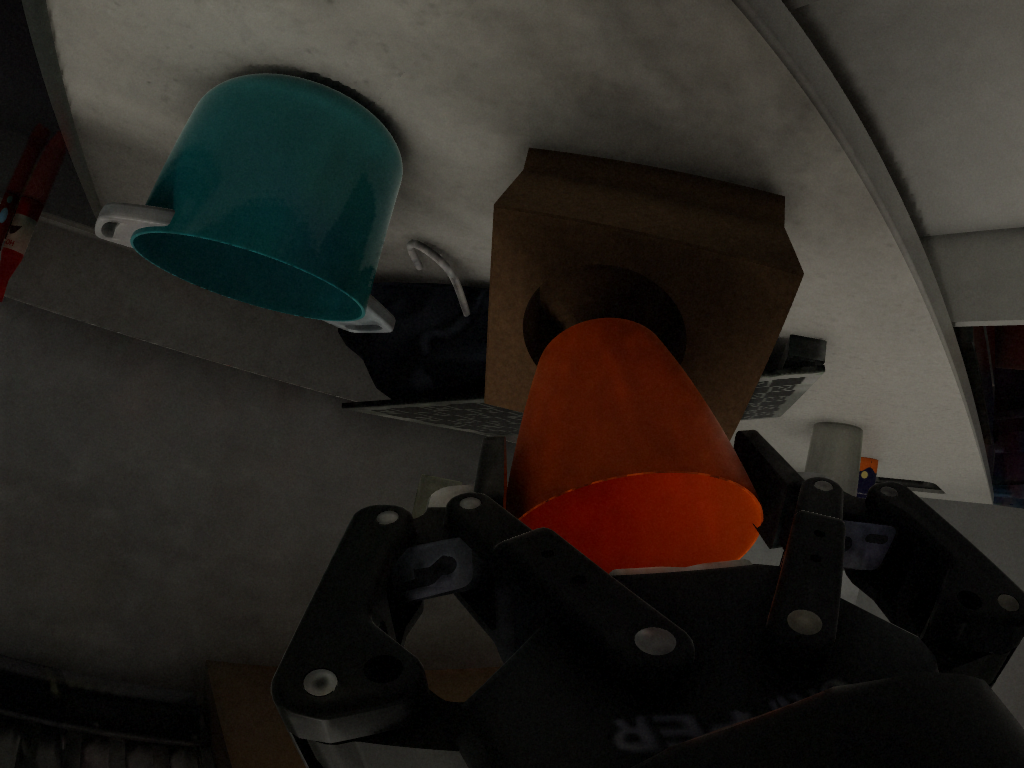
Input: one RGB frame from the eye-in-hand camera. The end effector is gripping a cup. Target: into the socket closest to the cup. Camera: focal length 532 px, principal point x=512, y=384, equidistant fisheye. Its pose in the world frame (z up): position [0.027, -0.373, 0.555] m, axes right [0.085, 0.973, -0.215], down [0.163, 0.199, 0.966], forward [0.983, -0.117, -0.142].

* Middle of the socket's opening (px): x=603, y=339
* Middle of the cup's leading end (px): x=602, y=369
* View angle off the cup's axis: 42 deg
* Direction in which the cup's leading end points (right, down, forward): [0.00, -0.68, 0.73]
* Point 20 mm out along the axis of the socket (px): x=596, y=370
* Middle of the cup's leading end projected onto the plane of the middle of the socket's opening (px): x=604, y=358
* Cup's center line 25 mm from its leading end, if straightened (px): x=592, y=412

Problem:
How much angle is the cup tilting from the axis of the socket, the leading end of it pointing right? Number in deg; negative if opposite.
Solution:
-16

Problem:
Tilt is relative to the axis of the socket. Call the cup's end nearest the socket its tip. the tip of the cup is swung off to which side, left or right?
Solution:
left

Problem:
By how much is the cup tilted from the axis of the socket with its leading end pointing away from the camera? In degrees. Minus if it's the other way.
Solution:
-1

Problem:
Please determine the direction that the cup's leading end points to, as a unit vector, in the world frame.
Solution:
[0.61, -0.22, -0.76]

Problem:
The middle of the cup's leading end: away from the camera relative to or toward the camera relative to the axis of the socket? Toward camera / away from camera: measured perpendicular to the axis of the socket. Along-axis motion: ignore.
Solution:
Away
